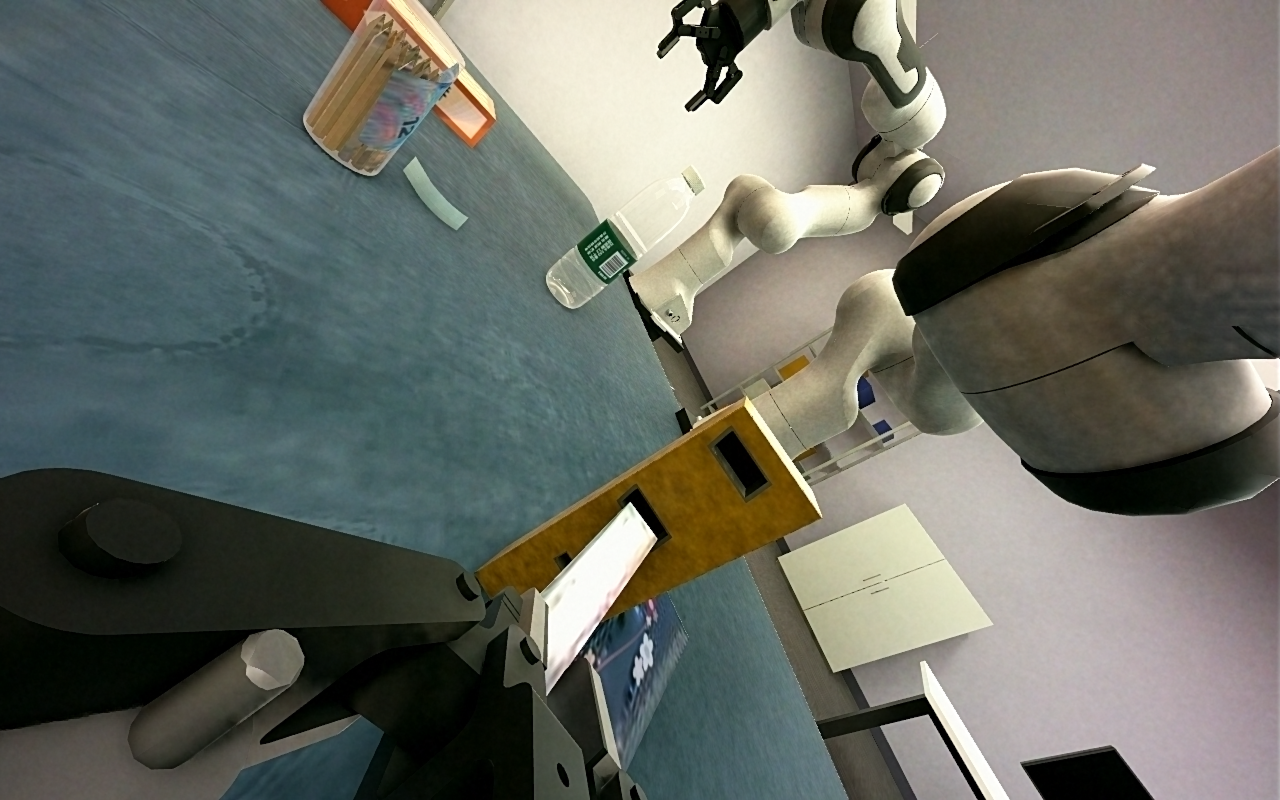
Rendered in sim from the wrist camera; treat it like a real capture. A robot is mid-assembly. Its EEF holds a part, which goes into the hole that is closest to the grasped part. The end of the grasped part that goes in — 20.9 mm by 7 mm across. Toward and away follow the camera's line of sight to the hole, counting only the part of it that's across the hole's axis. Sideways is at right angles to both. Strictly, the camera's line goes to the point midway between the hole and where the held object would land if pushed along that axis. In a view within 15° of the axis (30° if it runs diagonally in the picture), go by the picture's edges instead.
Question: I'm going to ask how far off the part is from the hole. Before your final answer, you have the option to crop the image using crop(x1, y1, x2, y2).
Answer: crop(500, 410, 750, 660)
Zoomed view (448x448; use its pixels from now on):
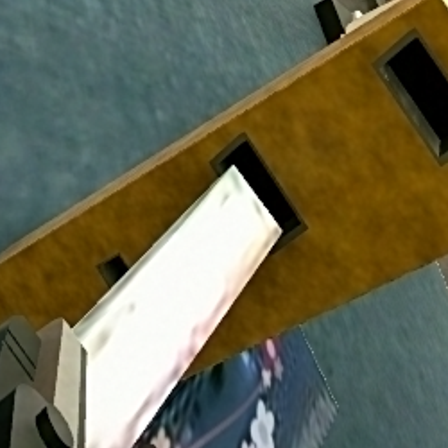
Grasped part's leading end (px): x=250, y=201
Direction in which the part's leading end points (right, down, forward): [0.52, -0.39, 0.76]
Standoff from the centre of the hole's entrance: 5 mm
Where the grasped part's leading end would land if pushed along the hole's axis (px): x=256, y=192
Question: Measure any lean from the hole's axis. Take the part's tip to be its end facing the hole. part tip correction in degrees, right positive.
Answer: -5
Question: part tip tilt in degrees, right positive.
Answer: 5
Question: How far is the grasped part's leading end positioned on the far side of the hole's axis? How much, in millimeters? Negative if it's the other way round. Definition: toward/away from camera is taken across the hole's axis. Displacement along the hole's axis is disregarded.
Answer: 0
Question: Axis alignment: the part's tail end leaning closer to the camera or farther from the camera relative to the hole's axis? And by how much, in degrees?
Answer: Farther, 22°
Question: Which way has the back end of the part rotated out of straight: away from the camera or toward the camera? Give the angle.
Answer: Away from the camera, 22°
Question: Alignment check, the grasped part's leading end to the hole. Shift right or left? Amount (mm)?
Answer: 0 mm
